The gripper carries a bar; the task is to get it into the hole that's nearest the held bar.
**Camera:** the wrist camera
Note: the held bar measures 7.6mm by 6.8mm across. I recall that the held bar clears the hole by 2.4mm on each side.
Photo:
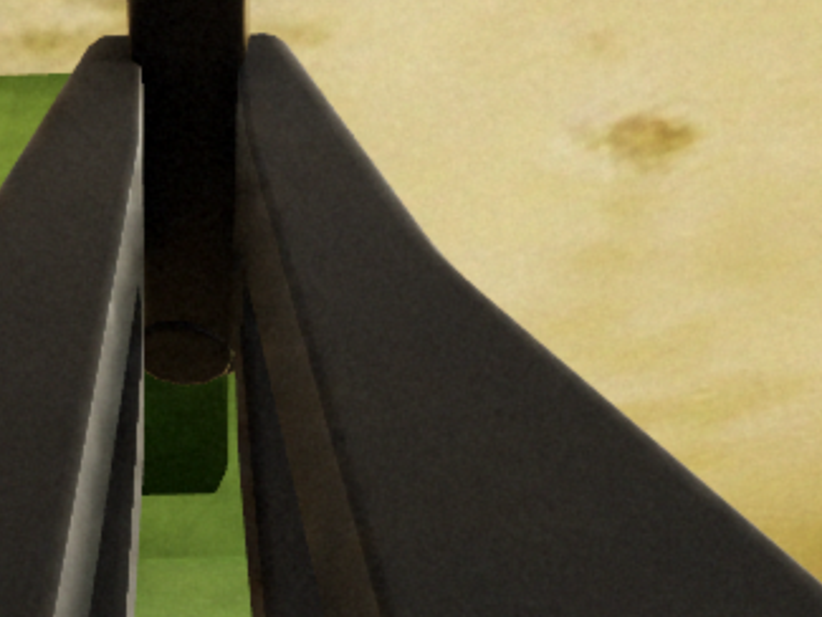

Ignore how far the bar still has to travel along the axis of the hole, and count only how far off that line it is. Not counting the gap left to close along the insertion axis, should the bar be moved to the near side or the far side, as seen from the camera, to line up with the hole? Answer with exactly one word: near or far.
far

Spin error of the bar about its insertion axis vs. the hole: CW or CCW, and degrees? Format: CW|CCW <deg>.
CW 4.7

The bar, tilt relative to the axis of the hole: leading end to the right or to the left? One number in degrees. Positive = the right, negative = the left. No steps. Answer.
-4.5

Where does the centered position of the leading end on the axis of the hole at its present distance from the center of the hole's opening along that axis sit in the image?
(132, 318)

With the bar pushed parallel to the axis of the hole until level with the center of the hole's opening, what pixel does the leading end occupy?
(207, 449)

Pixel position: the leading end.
(193, 346)

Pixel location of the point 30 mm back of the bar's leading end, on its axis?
(190, 52)

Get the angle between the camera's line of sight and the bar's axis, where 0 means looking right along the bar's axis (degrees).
34.7 degrees

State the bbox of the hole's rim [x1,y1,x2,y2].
[67, 351, 228, 496]

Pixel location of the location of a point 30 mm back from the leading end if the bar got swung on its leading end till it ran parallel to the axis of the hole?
(160, 94)

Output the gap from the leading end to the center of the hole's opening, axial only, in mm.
15.7 mm

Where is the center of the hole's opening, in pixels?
(150, 421)

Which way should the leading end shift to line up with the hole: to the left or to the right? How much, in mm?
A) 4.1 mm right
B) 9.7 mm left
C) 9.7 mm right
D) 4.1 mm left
D

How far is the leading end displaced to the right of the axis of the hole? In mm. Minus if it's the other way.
4.1

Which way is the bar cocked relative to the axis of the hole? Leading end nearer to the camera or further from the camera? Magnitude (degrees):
Nearer, 5.5 degrees

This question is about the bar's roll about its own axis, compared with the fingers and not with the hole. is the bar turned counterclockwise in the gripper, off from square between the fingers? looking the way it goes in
no

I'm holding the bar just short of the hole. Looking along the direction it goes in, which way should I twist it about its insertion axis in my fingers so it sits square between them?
Counterclockwise

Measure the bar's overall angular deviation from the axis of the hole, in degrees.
7.1 degrees
